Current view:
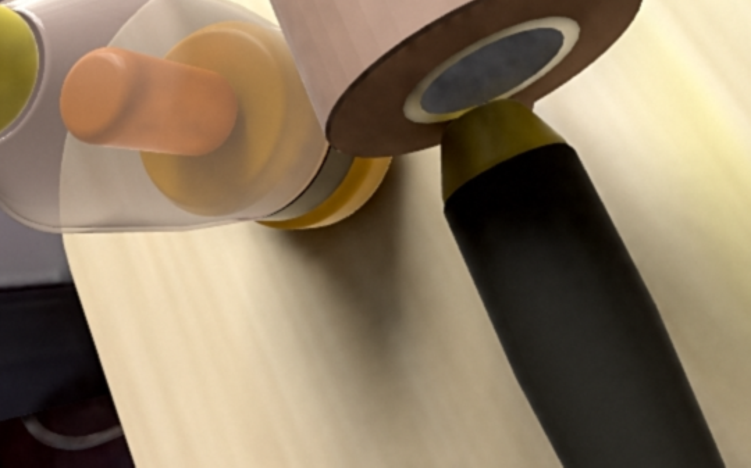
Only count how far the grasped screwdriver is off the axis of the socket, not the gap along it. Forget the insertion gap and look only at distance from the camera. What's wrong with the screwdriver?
Too far from the camera.

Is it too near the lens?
No

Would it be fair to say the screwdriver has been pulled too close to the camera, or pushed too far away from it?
pushed

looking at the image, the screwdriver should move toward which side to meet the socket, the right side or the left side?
the right side
